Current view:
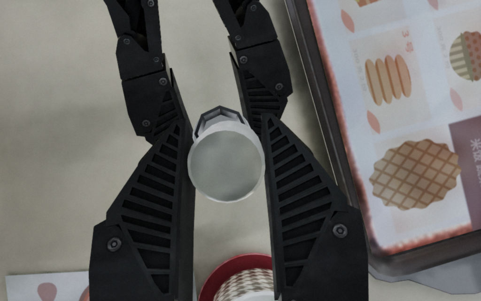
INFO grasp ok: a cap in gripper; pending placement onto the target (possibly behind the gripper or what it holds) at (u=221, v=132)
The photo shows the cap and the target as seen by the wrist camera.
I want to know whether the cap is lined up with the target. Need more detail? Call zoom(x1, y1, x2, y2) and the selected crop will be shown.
zoom(150, 60, 300, 210)
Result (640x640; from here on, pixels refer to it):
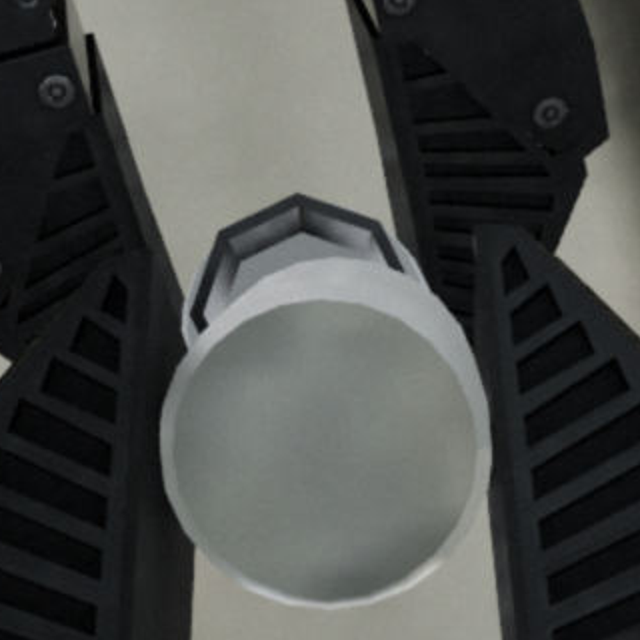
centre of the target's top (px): (304, 307)
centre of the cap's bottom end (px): (338, 399)
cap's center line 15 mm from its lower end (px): (331, 427)
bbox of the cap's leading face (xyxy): [197, 257, 481, 537]
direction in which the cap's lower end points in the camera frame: [0.02, -0.17, 0.99]

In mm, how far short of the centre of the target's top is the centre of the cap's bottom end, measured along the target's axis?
Hard to tell from nearly end-on: about 2 to 19 mm. A look from the side would settle it.
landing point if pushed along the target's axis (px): (338, 399)
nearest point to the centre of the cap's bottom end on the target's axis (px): (304, 304)
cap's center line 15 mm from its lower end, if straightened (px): (340, 398)

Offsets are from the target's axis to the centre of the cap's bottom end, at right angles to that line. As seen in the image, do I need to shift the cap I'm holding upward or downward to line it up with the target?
upward

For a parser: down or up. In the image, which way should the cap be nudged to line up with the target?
up

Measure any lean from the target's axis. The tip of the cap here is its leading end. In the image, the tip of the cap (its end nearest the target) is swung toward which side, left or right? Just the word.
right

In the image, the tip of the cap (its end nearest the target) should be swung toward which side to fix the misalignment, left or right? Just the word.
left

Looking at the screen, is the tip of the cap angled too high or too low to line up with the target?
Too high

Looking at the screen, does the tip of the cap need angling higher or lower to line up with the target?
Lower
